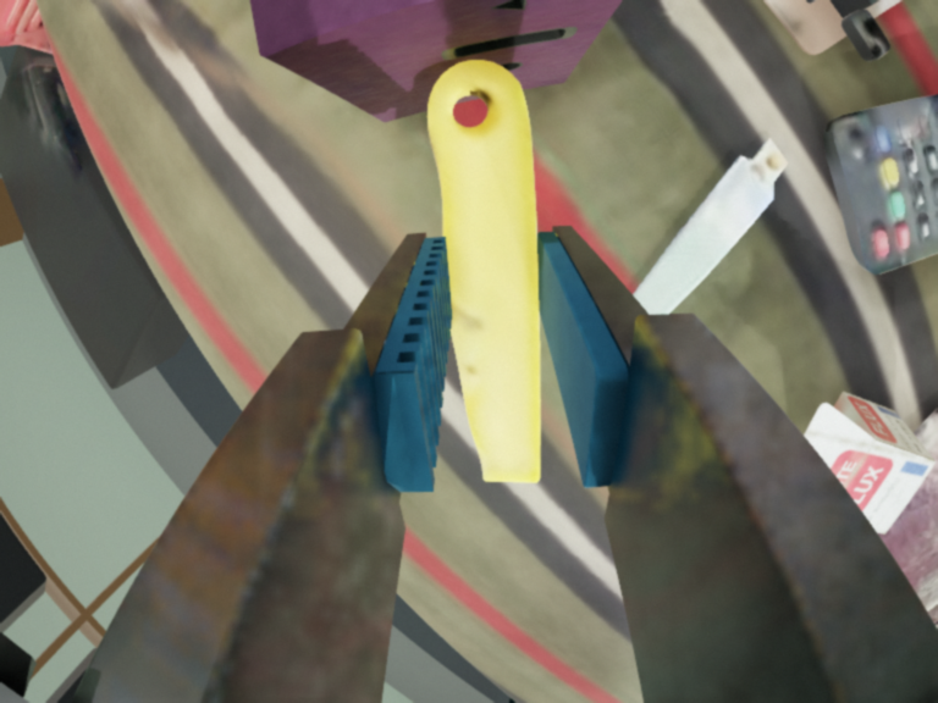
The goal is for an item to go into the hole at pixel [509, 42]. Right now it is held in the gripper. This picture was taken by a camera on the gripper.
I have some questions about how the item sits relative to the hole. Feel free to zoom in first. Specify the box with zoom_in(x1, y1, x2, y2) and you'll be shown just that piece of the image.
zoom_in(270, 0, 730, 460)
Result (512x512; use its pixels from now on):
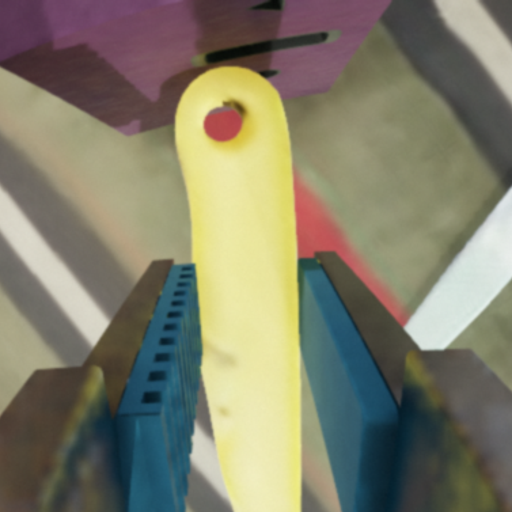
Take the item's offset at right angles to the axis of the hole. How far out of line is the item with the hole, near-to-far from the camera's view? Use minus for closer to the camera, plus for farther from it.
+2.3 mm
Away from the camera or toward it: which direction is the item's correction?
Toward the camera.
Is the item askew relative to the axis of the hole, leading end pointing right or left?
right
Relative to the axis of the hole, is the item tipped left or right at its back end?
left
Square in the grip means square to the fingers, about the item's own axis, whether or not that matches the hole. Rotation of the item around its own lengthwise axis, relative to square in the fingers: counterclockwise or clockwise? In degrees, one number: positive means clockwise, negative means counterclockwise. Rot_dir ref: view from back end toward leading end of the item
-1
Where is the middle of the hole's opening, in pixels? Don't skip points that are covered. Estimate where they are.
(266, 46)
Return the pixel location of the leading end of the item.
(225, 67)
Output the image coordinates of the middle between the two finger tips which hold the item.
(246, 303)
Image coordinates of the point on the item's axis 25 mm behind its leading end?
(239, 210)
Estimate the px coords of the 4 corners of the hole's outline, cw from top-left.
(202, 54), (330, 31), (325, 42), (205, 64)
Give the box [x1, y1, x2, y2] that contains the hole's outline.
[202, 31, 330, 64]
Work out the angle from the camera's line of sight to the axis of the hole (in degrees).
73
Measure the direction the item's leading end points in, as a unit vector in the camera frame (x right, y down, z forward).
[-0.10, -0.94, -0.33]
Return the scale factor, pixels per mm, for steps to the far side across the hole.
1.7
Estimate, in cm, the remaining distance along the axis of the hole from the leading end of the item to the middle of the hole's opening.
0.14 cm
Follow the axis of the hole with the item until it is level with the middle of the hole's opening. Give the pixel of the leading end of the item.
(223, 60)
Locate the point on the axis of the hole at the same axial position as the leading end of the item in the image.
(268, 54)
